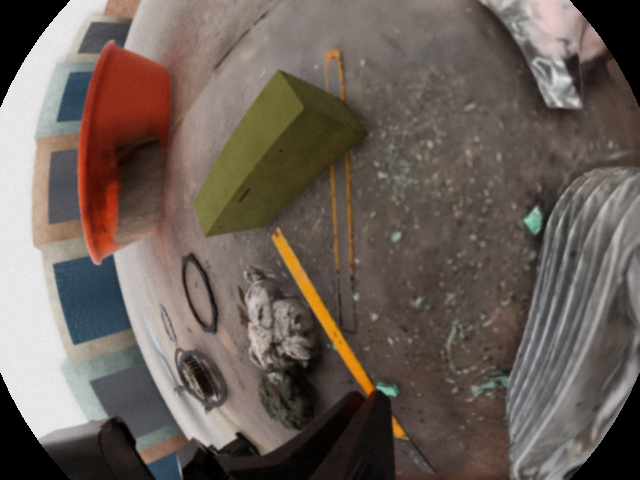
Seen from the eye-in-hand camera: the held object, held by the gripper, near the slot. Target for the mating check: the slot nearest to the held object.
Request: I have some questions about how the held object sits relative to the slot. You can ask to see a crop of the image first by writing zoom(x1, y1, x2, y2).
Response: zoom(150, 110, 330, 290)
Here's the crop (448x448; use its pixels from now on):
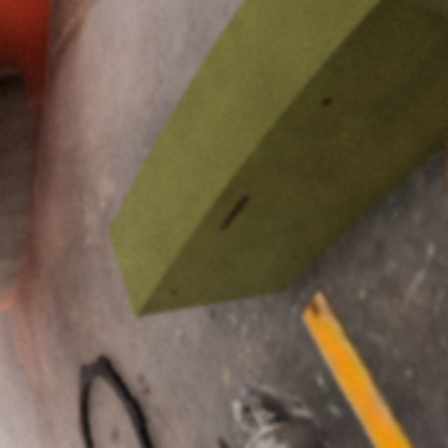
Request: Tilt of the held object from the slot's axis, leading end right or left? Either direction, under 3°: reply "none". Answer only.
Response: left
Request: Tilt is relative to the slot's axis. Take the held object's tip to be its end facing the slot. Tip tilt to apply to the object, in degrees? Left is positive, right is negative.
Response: -5°
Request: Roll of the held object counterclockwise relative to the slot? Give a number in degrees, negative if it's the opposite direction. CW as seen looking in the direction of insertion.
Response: 13
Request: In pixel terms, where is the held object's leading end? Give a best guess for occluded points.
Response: (311, 302)
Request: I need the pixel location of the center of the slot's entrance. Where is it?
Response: (234, 213)
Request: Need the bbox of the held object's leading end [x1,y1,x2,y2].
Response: [300, 288, 323, 316]
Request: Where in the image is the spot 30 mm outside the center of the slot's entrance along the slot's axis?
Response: (286, 340)
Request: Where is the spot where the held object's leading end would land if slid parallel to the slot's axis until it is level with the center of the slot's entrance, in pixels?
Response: (266, 197)
